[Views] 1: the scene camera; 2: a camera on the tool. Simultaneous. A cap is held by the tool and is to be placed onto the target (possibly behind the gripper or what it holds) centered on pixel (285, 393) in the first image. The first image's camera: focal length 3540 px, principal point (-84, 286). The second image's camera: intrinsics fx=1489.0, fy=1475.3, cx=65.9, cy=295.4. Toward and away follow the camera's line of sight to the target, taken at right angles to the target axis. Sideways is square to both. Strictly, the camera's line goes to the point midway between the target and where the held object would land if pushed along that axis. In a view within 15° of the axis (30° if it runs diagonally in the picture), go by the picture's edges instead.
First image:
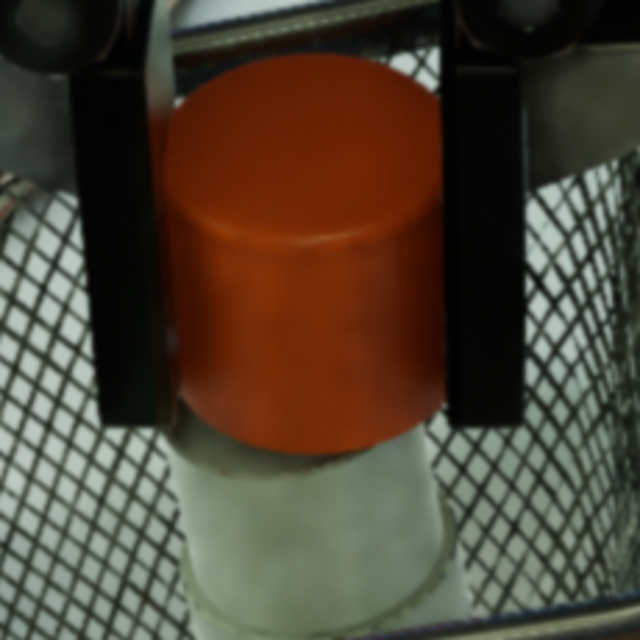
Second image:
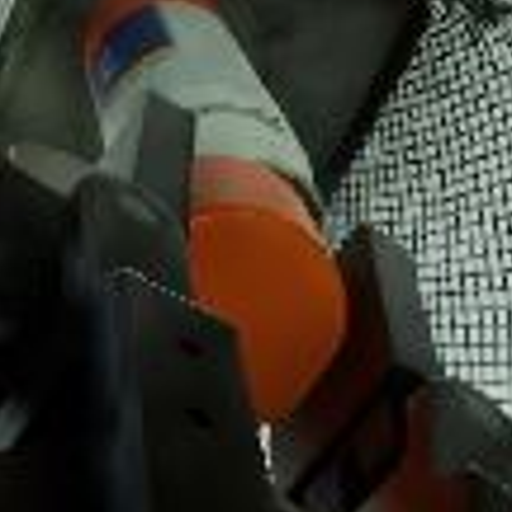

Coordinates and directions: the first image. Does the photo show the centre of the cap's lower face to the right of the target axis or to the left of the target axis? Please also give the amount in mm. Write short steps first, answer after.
Leading end at (318, 352), target at (285, 393)
Gap along the axis ≈ 2.3 mm
Pushed straight on, it lands at (322, 371)
Its miss has a component of 40.9 px to the right
Scale that way ≈ 10.83 px/mm
Offset = 40.9 / 10.83 = 3.8 mm
So: 3.8 mm right
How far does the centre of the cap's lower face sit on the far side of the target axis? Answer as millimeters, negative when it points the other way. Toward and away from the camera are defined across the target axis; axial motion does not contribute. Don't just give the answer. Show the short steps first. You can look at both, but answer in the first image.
The first image: leading end at (318, 352), target at (285, 393)
The second image: leading end at (208, 258), target at (239, 246)
Let g be the gap along the axis, d the offset away from the first image's camera, and s the offset to the right in the first image
s ≈ 3.8 mm
In the first image it looks 3.1 mm out along the axis: 0.77 g + 0.64 d = 3.1
In the second image it looks -4.2 mm across the axis (right is positive): -0.71 d - 0.7 s = -4.2
Solving: g = 2.2 mm, d = 2.2 mm
So: 2.2
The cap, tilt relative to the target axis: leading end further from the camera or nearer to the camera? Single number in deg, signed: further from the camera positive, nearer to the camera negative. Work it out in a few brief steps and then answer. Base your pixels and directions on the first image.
If it were straight, the cap would be seen about 51° from end-on
It's seen about 47° from end-on
Its rear end leans 51 - 47 = 4° nearer to the camera, so its leading end points further from the camera
So: 4
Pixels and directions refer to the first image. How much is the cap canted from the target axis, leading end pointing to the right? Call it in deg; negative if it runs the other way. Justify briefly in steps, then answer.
Leading end at (318, 352)
20 mm back along its center line: (308, 187)
If it were straight, that would be at (284, 181)
The difference has a component of 22.7 px to the right
At about 11.29 px/mm, that's 22.7 / 11.29 = 2.0 mm
Its rear end leans asin(2.0 / 20) = 6° that way, so its leading end points to the left
So: -6
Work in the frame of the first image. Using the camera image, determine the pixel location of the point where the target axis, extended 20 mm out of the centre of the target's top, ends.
(249, 224)
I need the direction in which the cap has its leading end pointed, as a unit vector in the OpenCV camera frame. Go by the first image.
[0.12, 0.74, 0.66]
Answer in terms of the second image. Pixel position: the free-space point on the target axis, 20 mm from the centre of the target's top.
(267, 311)
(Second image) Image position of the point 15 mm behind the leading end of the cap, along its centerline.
(218, 295)
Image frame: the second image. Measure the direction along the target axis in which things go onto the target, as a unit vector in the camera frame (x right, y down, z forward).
[-0.06, -0.41, 0.91]
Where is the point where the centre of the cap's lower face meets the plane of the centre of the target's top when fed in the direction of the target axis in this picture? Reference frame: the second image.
(205, 251)
